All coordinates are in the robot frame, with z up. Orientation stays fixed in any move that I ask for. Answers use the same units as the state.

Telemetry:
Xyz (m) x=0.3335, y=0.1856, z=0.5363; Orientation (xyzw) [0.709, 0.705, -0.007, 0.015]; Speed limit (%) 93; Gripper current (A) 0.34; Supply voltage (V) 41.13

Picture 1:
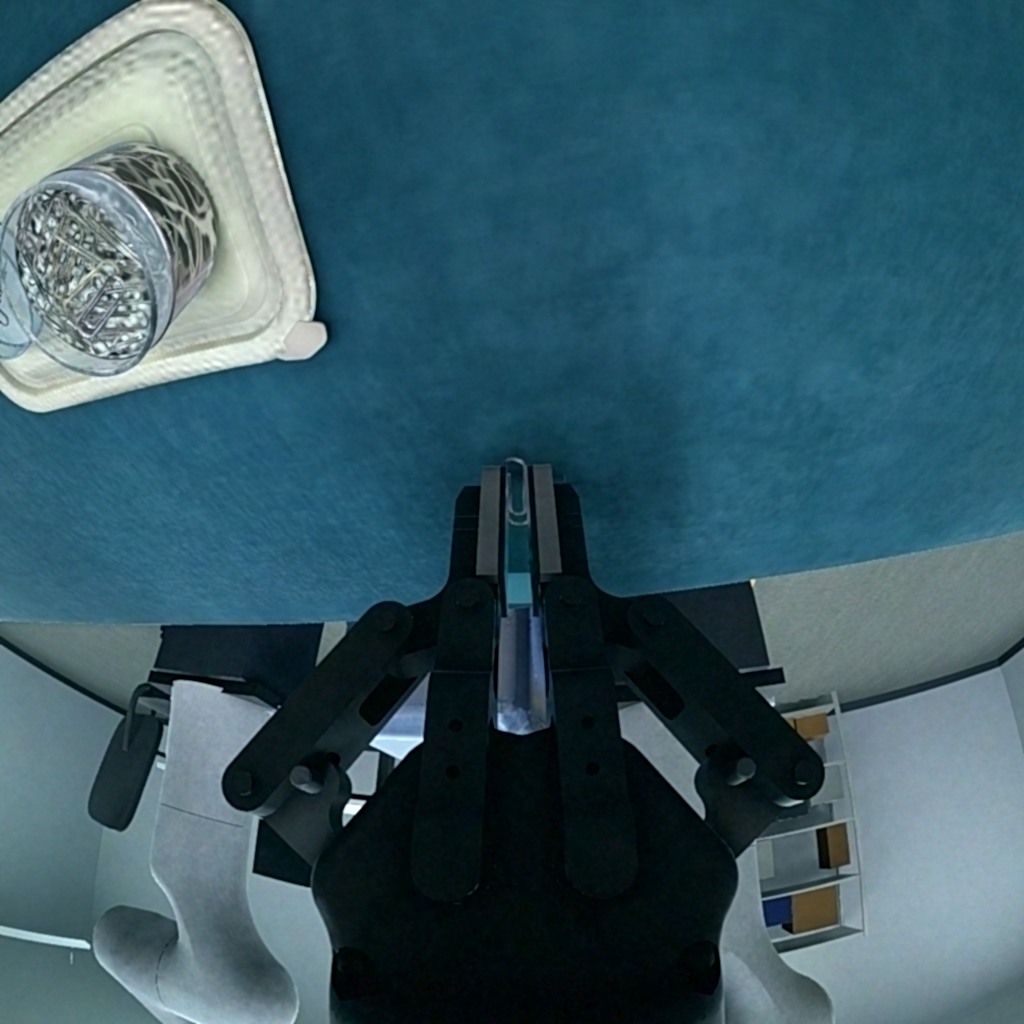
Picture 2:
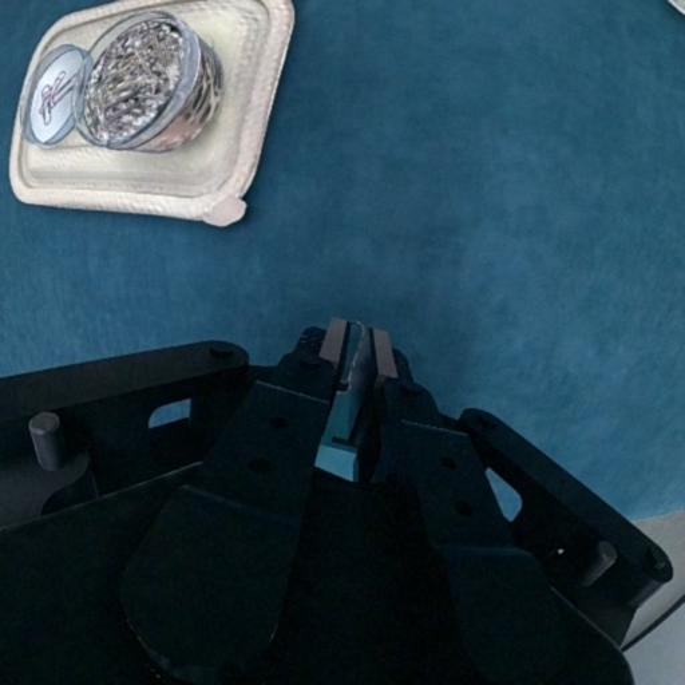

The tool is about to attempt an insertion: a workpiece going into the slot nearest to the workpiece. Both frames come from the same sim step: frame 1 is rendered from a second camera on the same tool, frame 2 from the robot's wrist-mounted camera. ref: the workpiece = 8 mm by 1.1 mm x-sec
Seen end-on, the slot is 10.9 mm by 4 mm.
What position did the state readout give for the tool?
x=0.3335, y=0.1856, z=0.5363
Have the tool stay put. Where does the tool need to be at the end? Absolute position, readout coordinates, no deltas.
x=0.3335, y=0.1856, z=0.5363
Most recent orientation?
[0.709, 0.705, -0.007, 0.015]
